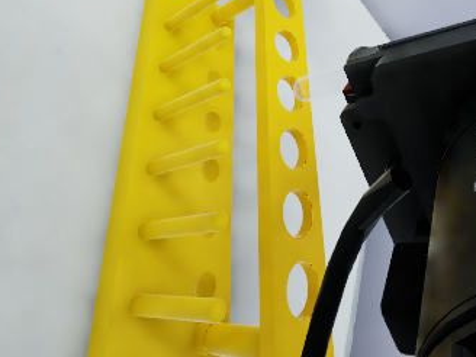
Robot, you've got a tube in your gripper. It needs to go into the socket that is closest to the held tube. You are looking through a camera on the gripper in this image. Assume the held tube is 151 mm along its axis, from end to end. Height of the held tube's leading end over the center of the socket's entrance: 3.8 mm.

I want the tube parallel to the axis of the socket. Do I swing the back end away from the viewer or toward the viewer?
Toward
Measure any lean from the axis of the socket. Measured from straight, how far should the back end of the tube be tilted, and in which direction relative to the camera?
5°, toward the camera
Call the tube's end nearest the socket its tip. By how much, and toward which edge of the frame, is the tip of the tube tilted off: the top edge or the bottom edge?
5° toward the top edge
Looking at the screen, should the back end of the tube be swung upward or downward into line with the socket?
upward
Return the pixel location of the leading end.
x=295, y=91
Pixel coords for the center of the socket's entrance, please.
x=290, y=93
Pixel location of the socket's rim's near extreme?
x=279, y=97
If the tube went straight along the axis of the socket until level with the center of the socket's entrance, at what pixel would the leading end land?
x=291, y=93
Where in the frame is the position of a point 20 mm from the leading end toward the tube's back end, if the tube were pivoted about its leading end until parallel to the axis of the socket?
x=320, y=82
